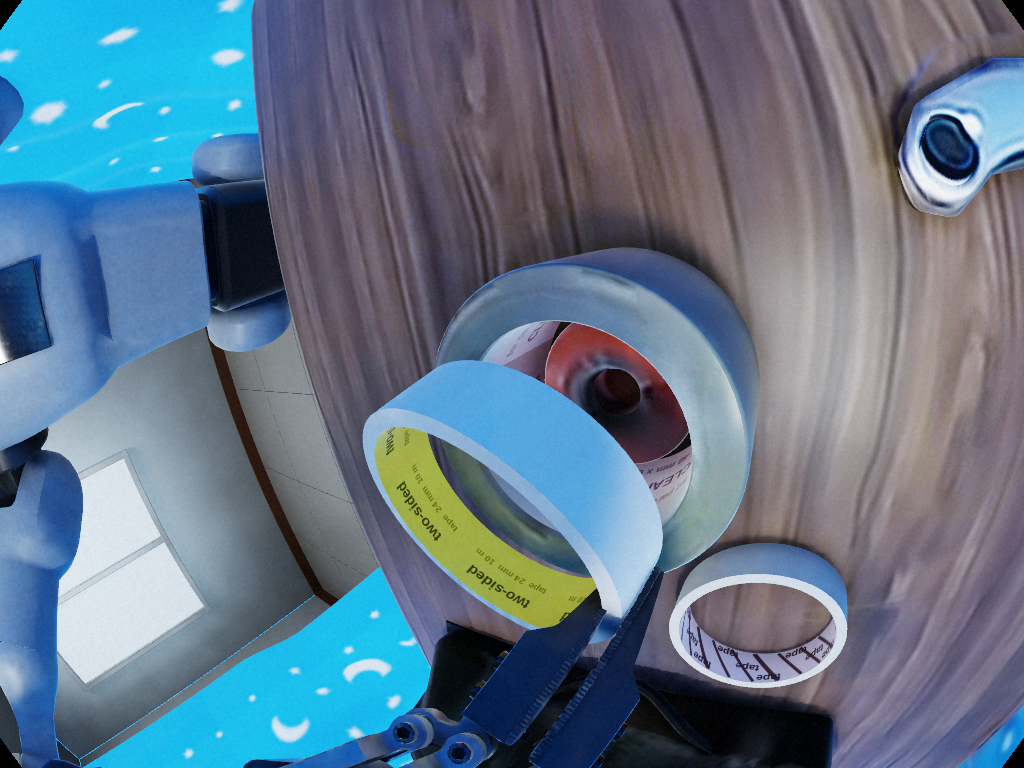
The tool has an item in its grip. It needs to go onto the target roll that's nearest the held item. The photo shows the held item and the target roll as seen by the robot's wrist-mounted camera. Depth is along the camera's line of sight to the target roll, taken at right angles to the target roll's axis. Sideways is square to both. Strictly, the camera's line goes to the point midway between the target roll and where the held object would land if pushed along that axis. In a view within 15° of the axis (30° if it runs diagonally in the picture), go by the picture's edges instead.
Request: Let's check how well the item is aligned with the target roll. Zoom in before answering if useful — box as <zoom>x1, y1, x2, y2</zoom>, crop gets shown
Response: <zoom>300, 120, 870, 690</zoom>
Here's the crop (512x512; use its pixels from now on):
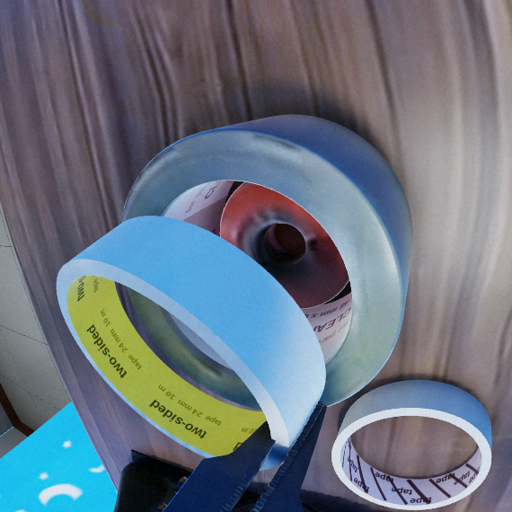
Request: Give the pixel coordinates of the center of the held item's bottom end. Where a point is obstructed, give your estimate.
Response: (199, 334)
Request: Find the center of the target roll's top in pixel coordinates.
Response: (238, 294)
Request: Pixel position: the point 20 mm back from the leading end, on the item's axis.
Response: (164, 373)
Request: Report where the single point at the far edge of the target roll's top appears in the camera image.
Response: (170, 362)
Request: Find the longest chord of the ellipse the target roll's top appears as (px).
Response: 312 px
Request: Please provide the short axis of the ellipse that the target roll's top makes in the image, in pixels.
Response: 254 px
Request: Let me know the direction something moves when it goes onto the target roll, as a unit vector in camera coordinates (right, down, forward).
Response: [0.54, -0.34, 0.77]
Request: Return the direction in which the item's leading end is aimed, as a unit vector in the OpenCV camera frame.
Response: [0.59, -0.51, 0.62]
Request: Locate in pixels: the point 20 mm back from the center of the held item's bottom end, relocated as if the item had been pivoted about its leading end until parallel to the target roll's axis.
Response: (166, 366)
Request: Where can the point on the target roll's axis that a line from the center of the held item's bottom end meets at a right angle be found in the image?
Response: (218, 314)
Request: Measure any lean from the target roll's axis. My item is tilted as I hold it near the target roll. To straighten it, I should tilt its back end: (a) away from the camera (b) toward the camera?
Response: b
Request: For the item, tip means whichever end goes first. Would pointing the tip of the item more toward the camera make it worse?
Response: Yes
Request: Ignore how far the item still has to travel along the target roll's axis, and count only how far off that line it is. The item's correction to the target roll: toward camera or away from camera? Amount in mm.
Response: Toward camera, 13.4 mm.
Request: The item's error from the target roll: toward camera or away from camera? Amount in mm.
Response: Away from camera, 13.4 mm.
